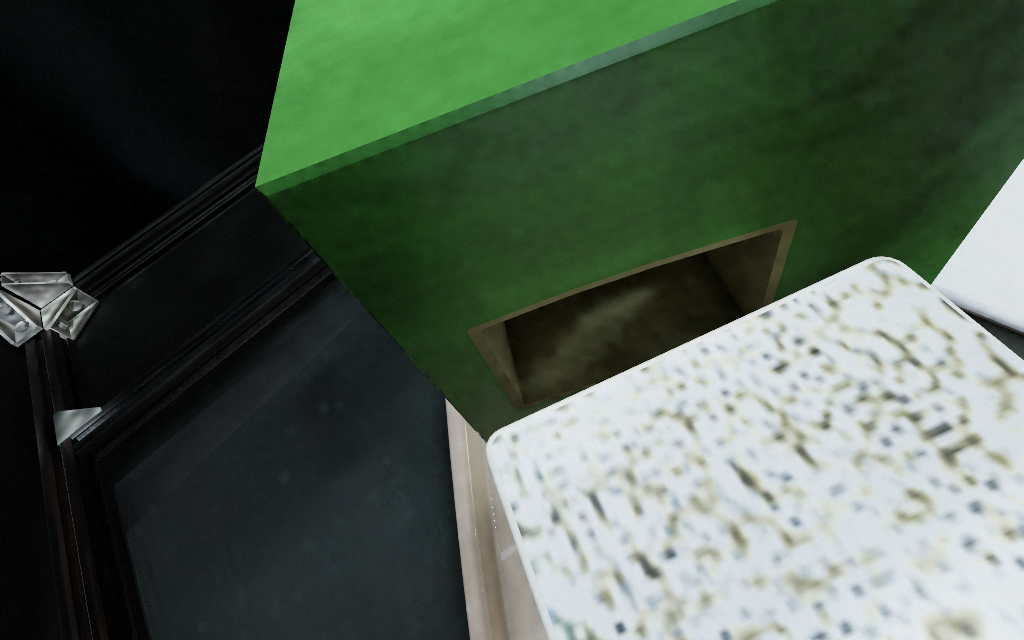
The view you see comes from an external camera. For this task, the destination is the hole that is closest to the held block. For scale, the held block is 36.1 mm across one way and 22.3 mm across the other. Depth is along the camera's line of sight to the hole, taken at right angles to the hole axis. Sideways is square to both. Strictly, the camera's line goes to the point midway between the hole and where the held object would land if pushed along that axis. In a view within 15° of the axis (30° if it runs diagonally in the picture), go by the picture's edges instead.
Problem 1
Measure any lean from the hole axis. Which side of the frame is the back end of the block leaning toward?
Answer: Right
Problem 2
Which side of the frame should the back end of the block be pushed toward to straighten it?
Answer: Left
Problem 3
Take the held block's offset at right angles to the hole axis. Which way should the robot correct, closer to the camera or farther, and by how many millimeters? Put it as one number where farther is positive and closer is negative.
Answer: +11.0 mm
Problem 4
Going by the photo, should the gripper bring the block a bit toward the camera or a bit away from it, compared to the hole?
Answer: A bit away from the camera, 11.0 mm.
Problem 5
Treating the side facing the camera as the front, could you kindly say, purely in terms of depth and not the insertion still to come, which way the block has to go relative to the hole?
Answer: Toward the back
